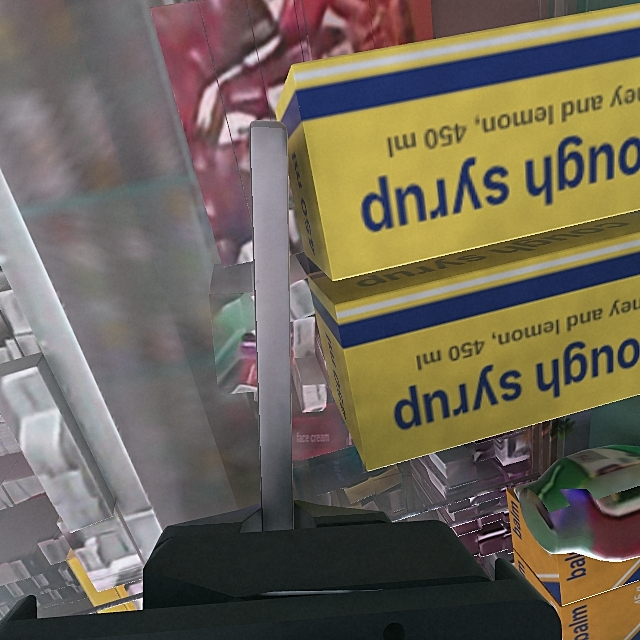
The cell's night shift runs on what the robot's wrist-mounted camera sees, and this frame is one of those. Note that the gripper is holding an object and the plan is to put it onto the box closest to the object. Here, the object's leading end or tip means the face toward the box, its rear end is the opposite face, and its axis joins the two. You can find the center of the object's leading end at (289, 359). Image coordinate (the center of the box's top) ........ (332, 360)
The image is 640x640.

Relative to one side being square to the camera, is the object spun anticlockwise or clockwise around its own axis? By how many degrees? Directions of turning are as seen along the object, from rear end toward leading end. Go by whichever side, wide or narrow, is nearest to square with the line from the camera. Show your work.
Across its leading end, its midline runs from (285, 141) to (291, 536)
Square to the camera, that would run from (284, 163) to (294, 574)
So it's rolled about 18° clockwise
Final answer: Clockwise, 18°

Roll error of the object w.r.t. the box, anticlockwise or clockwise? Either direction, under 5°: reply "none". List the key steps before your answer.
Across its leading end, its midline runs from (285, 141) to (291, 536)
Matched to the box, that would run from (286, 140) to (291, 530)
So it's rolled about 3° anticlockwise
Final answer: none

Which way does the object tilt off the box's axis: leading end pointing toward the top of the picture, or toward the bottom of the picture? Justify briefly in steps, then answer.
Leading end at (289, 359)
10 mm back along its center line: (264, 360)
If it were straight, that would be at (265, 366)
The difference has a component of 5.3 px toward the top of the picture
At about 2.49 px/mm, that's 5.3 / 2.49 = 2.1 mm
Its rear end leans asin(2.1 / 10) = 12° that way, so its leading end points toward the bottom of the picture
Final answer: Down

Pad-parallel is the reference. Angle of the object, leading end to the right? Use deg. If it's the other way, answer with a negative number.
+90

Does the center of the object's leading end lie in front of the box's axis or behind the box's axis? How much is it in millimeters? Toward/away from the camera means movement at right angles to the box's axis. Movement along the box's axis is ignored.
Hard to tell from this view: somewhere between 20.0 mm in front and 3.0 mm in front. I'd look again from closer, or from another side.
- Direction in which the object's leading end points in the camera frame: [1.00, -0.02, 0.10]
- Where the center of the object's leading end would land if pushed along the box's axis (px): (333, 348)
